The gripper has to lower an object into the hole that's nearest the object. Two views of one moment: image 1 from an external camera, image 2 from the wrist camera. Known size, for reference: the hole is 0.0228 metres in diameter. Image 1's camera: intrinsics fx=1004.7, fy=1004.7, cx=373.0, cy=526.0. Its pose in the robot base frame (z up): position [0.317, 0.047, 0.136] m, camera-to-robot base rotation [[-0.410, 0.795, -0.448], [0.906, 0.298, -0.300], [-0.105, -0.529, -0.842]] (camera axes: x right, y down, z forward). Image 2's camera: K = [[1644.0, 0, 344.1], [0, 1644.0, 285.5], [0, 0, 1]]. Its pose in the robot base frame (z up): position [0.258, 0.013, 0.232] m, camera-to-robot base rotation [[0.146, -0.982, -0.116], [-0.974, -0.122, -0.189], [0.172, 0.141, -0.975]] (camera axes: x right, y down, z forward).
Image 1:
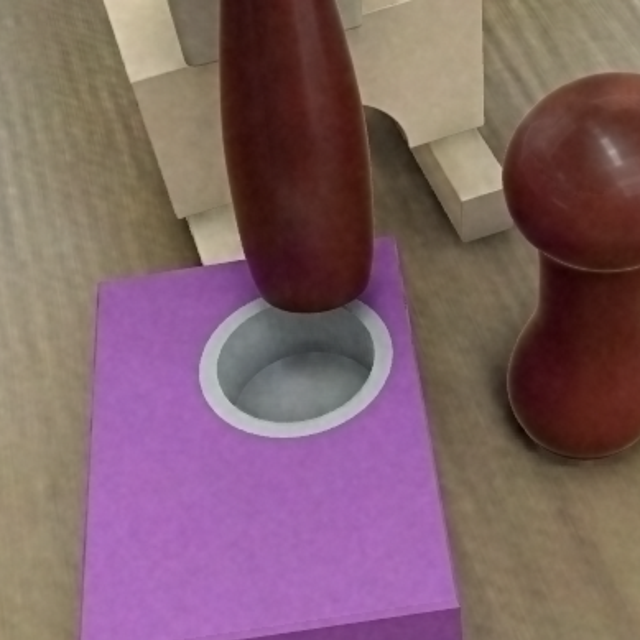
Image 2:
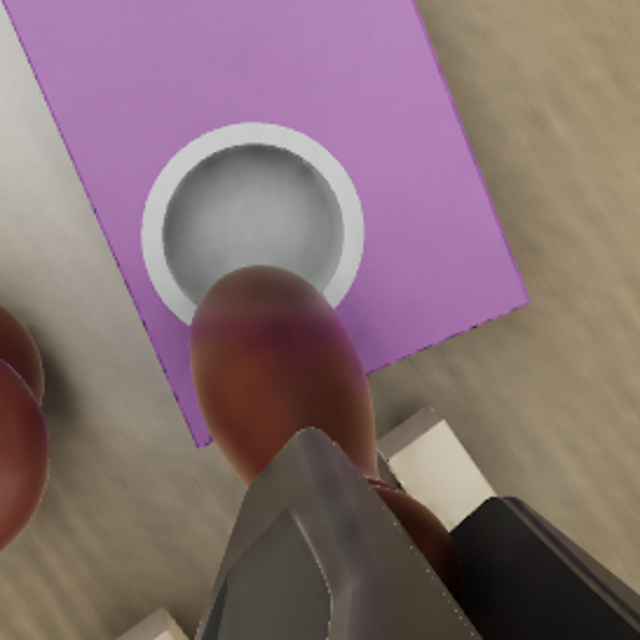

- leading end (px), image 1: x=314, y=282
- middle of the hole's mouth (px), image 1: x=295, y=359
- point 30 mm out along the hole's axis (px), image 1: x=251, y=188
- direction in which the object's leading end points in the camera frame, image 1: [0.07, 0.69, 0.72]
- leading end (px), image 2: x=257, y=326
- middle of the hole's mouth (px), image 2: x=254, y=235
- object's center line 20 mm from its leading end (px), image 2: x=283, y=390
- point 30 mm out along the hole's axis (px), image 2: x=287, y=266
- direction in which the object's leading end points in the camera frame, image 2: [-0.19, -0.33, 0.92]
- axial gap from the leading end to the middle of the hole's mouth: 4 mm
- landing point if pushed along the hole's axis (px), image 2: x=253, y=320
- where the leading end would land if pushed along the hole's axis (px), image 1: x=318, y=304
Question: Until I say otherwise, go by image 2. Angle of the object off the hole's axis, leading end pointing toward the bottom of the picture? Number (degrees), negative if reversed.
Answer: -11
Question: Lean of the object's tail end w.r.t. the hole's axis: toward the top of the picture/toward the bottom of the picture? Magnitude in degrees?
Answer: down, 11°
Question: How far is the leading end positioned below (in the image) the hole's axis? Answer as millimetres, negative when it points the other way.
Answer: 11
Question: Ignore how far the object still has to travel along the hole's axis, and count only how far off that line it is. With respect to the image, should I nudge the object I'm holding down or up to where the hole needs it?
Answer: up
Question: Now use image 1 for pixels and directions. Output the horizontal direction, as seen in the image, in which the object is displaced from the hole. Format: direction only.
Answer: right
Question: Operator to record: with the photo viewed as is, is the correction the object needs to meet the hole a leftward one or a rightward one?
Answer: Leftward
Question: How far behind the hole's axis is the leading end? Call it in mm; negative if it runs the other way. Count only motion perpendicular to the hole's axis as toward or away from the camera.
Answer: 9
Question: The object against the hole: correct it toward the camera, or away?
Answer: toward the camera
